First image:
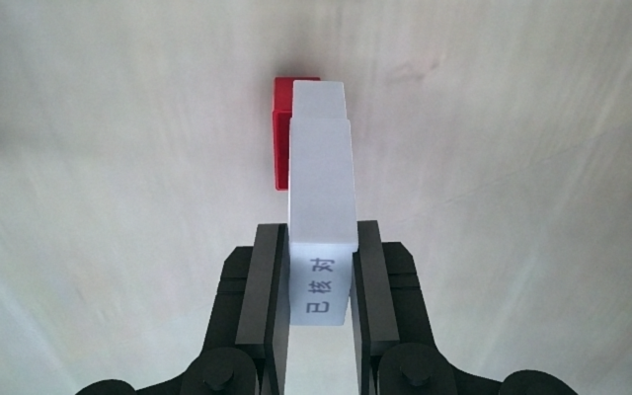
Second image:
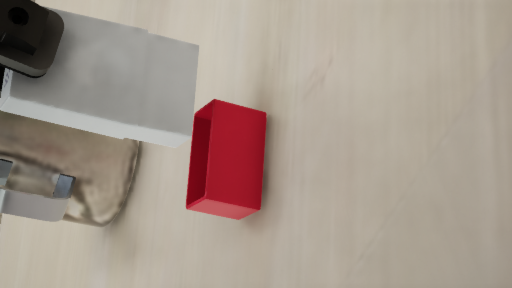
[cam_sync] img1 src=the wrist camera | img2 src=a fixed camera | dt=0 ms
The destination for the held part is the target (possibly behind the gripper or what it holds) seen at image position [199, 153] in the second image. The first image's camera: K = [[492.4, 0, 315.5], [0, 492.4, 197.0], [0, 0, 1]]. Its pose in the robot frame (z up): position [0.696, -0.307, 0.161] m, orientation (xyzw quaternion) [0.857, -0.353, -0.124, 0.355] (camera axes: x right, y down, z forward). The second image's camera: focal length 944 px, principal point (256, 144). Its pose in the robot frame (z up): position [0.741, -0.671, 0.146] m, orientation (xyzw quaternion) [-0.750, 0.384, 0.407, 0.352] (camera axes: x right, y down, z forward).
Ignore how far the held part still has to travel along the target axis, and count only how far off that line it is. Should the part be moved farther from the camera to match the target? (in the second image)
No
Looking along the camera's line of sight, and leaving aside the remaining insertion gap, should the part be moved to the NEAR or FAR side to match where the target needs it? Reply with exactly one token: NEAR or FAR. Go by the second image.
NEAR
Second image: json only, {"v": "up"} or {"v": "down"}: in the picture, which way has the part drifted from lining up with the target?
{"v": "up"}
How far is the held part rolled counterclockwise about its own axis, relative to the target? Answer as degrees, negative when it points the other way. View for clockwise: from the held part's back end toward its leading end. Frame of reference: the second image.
-2
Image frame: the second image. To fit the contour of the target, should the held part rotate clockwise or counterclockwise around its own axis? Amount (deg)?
2° counterclockwise
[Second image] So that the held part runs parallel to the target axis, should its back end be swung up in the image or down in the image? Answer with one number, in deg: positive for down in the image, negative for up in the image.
-2
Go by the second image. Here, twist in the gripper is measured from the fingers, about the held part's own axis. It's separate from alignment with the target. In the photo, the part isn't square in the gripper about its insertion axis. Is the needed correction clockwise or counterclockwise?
Counterclockwise
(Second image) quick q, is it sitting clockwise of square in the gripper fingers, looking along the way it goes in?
yes
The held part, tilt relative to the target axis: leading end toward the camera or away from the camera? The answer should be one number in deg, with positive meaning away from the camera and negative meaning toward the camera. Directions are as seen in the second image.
-1
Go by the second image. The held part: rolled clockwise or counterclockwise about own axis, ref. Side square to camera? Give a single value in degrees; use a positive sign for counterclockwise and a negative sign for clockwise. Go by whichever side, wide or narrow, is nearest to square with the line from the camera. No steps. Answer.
22
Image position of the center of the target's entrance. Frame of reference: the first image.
(298, 153)
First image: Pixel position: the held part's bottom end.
(315, 127)
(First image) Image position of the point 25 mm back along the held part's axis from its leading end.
(316, 180)
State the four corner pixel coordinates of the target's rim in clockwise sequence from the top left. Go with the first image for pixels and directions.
(275, 112), (321, 112), (318, 188), (277, 189)
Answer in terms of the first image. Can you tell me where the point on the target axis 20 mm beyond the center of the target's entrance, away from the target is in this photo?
(299, 191)
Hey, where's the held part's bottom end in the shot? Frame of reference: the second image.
(187, 96)
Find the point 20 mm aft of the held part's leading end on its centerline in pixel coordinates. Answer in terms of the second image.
(133, 84)
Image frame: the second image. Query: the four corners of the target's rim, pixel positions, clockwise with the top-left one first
(194, 114), (213, 100), (204, 196), (186, 206)
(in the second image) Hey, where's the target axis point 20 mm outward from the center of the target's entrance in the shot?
(146, 141)
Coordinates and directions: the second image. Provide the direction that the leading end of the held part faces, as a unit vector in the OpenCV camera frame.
[0.89, 0.19, 0.41]
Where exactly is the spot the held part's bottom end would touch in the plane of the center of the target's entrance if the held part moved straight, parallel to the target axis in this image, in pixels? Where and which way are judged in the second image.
(210, 102)
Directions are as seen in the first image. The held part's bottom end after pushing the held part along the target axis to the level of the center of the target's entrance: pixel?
(314, 111)
